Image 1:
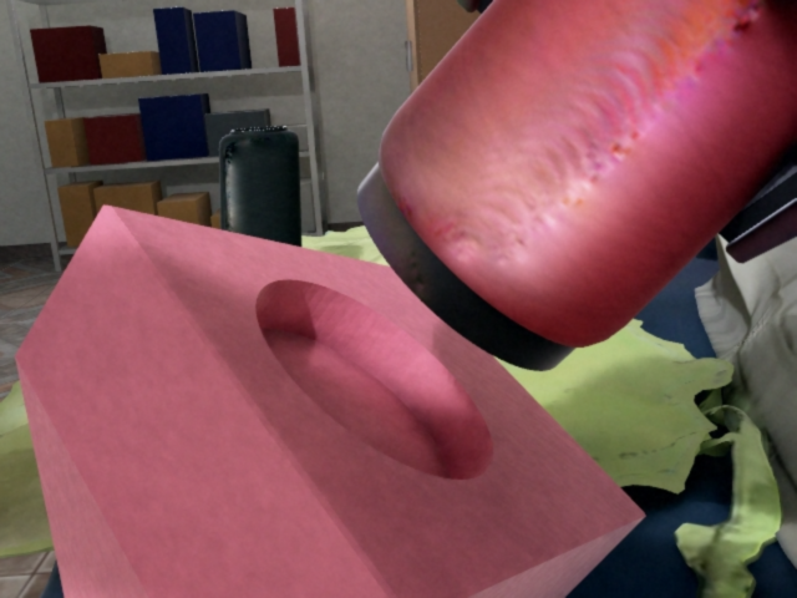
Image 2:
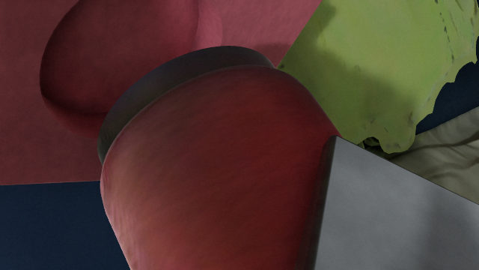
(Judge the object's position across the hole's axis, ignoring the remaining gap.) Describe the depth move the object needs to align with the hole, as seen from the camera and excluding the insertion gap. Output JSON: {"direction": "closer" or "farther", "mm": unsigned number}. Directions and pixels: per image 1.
{"direction": "closer", "mm": 1}
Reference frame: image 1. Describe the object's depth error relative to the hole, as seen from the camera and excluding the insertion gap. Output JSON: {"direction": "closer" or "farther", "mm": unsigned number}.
{"direction": "farther", "mm": 1}
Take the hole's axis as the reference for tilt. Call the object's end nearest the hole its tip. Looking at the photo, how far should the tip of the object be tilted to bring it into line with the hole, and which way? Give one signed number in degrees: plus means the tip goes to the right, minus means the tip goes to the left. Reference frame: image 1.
5°
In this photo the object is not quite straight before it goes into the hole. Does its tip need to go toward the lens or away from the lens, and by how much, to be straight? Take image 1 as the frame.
Toward the lens, 8°
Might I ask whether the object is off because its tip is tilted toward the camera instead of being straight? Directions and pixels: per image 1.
No
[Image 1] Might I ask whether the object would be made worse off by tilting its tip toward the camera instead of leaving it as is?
No
